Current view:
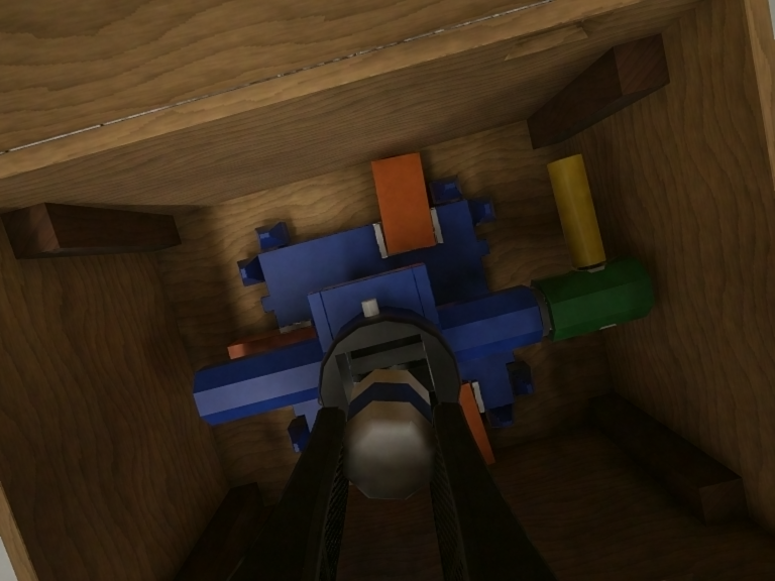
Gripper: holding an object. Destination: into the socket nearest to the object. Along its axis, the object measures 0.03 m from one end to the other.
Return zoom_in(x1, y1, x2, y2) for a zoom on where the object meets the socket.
zoom_in(250, 280, 470, 500)
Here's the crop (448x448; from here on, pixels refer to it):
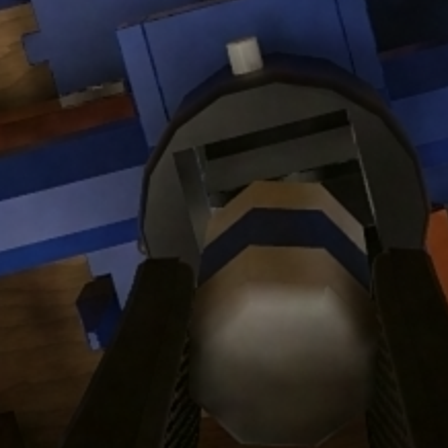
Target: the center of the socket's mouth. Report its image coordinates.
(284, 221)
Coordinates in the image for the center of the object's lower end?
(284, 245)
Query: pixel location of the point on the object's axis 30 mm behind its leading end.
(282, 377)
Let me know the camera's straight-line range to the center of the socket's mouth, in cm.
14.6 cm
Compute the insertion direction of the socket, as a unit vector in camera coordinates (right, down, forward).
[0.00, -0.12, 0.99]
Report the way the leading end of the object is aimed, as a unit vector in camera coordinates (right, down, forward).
[0.01, -0.27, 0.96]
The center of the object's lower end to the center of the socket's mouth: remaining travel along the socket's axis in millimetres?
9.0 mm
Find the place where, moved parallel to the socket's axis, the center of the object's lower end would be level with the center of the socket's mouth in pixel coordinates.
(283, 224)
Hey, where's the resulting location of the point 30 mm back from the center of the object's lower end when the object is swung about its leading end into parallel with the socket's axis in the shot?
(285, 340)
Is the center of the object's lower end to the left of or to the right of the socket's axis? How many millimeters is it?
left, 0.1 mm
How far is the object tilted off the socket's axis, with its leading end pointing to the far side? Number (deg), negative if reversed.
-9
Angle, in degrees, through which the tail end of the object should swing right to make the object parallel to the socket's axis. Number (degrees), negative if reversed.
1
